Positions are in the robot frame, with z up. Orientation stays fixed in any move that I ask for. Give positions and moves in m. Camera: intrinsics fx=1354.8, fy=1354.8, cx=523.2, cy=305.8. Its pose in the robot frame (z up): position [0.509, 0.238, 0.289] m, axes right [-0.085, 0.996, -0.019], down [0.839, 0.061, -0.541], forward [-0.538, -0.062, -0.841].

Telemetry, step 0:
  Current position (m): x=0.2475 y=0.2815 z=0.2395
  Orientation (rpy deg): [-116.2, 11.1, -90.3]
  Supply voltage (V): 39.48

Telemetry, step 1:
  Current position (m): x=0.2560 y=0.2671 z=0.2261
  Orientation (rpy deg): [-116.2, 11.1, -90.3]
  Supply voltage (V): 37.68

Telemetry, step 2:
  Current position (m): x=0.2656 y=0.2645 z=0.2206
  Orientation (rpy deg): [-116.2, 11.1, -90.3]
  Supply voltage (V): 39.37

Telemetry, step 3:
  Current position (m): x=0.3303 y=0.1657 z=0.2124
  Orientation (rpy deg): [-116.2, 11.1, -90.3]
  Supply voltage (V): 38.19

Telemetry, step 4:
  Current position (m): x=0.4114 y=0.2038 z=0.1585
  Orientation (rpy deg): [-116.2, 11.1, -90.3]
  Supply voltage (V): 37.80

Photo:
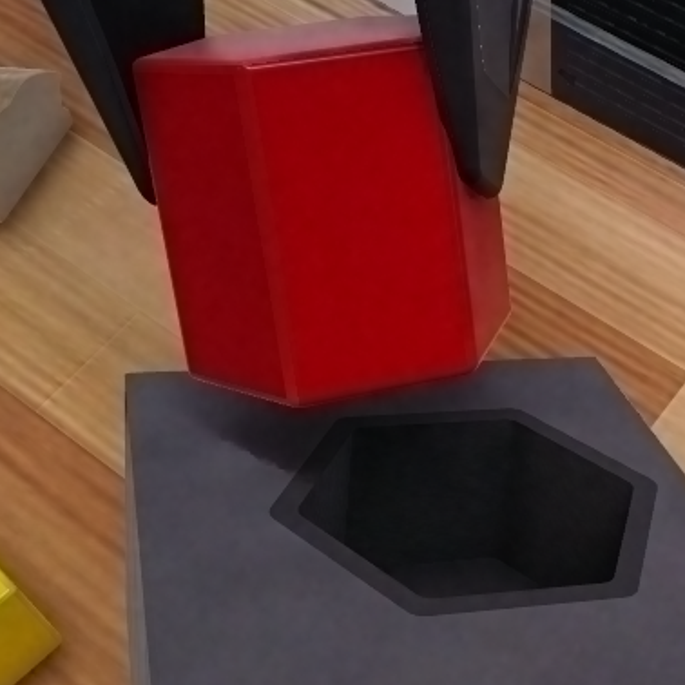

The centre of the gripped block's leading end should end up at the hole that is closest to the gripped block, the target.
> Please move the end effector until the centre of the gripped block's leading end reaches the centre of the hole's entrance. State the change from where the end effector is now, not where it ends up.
x=0.0145 y=0.0160 z=-0.0119
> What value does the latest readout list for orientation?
[-116.2, 11.1, -90.3]
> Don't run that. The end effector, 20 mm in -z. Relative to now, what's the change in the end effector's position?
x=0.0000 y=0.0000 z=-0.0200
